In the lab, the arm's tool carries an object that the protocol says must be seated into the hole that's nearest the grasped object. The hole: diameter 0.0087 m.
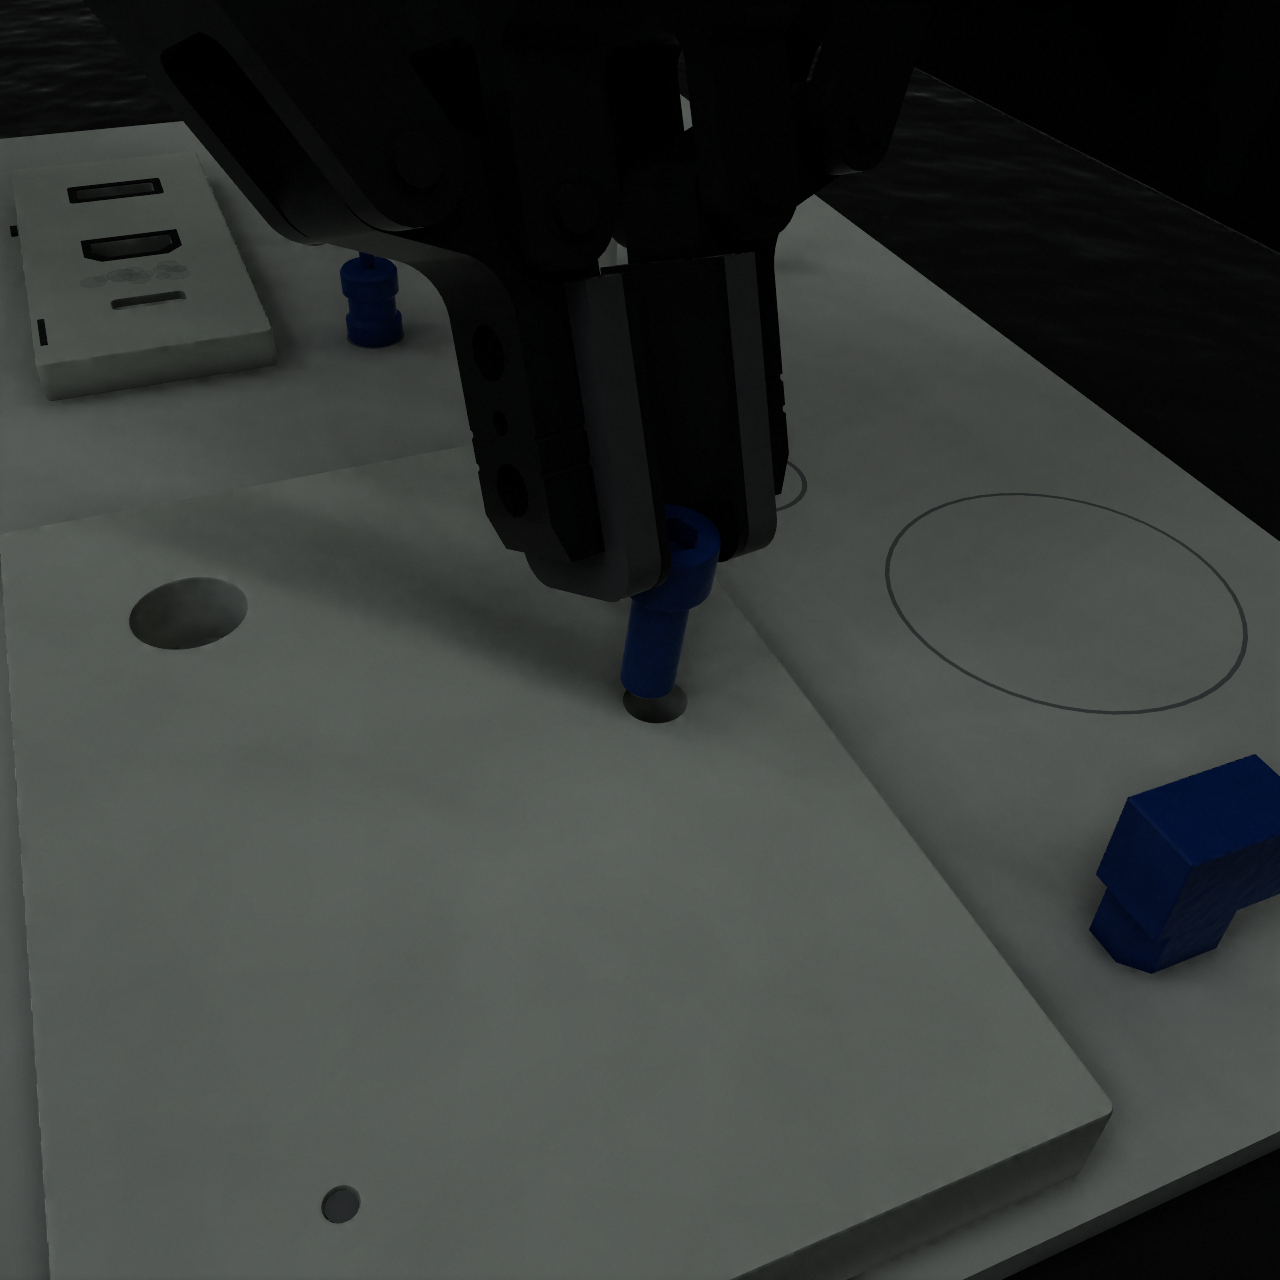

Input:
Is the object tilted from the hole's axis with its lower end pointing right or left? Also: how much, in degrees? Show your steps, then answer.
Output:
Lower end at [647, 680]
20 mm back along its center line: [666, 574]
If it were straight, that would be at [652, 566]
The difference has a component of 13.4 px right
At about 7.73 px/mm, that's 13.4 / 7.73 = 1.7 mm
Its rear end leans asin(1.7 / 20) = 5° that way, so its lower end points left
So: left, 5°
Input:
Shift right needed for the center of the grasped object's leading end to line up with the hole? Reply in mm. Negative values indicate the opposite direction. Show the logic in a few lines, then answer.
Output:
Lower end at [647, 680], hole at [655, 699]
Gap along the axis ≈ 2.8 mm
Pushed straight in, it lands at [646, 695]
Its miss has a component of 9.0 px left
Scale that way ≈ 7.08 px/mm
Offset = 9.0 / 7.08 = 1.3 mm
So: 1.3
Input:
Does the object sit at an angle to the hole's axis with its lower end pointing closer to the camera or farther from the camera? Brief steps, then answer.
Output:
Lower end at [647, 680]
20 mm back along its center line: [666, 574]
If it were straight, that would be at [652, 566]
The difference has a component of 5.8 px closer to the camera
At about 4.69 px/mm, that's 5.8 / 4.69 = 1.2 mm
Its rear end leans asin(1.2 / 20) = 3° that way, so its lower end points farther from the camera
So: farther
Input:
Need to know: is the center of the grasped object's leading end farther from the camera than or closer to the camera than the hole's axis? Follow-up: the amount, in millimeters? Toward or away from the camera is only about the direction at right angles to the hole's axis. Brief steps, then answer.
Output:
Lower end at [647, 680], hole at [655, 699]
Gap along the axis ≈ 2.8 mm
Pushed straight in, it lands at [646, 695]
Its miss has a component of 4.1 px farther from the camera
Scale that way ≈ 4.84 px/mm
Offset = 4.1 / 4.84 = 0.8 mm
So: farther, 0.8 mm
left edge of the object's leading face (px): [619, 677]
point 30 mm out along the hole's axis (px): [665, 525]
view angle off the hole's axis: 47°
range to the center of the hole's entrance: 17.7 cm
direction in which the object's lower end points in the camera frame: [-0.12, 0.71, 0.69]
